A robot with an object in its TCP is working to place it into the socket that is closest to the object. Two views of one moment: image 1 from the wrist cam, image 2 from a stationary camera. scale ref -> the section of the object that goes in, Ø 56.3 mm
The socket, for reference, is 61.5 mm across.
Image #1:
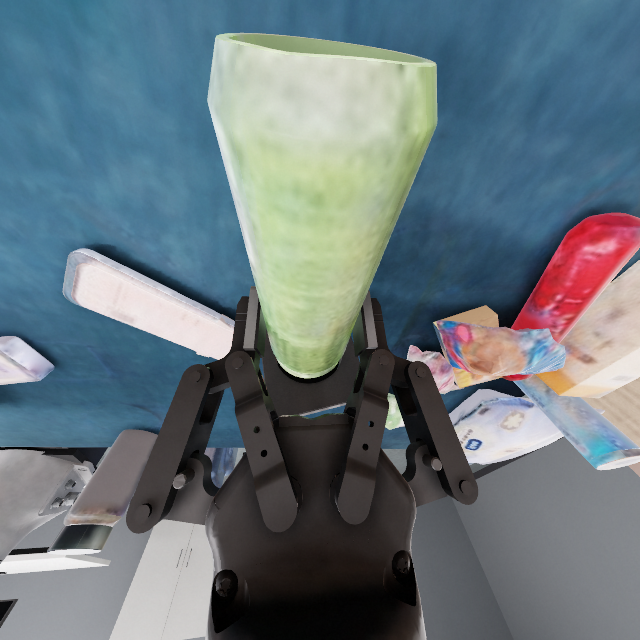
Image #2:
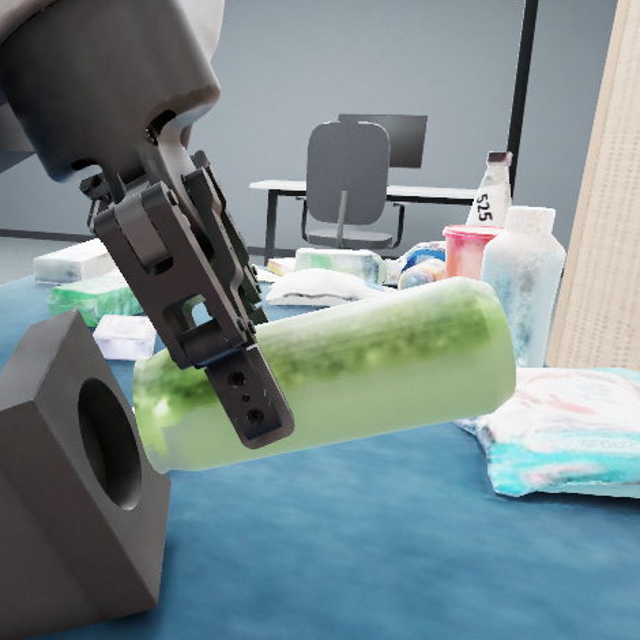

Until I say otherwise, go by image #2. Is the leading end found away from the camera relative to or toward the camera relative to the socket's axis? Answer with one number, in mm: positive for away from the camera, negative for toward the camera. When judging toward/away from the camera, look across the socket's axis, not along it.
-0.8
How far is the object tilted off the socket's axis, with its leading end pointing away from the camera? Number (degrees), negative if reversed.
-1.5
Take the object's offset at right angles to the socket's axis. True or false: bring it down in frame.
True
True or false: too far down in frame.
False
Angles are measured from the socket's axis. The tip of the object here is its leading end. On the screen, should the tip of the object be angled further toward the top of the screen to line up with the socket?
No
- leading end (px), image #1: [308, 346]
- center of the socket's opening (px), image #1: [309, 348]
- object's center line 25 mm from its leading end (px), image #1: [309, 330]
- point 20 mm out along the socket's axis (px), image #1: [309, 340]
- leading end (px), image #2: [151, 415]
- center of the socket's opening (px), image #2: [112, 442]
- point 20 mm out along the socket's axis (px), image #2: [152, 429]
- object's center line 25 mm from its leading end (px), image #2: [205, 403]
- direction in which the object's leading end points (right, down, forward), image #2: [-0.96, 0.22, 0.17]
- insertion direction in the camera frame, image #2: [-0.93, 0.32, 0.19]
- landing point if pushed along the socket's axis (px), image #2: [107, 429]
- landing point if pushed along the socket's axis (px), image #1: [307, 355]
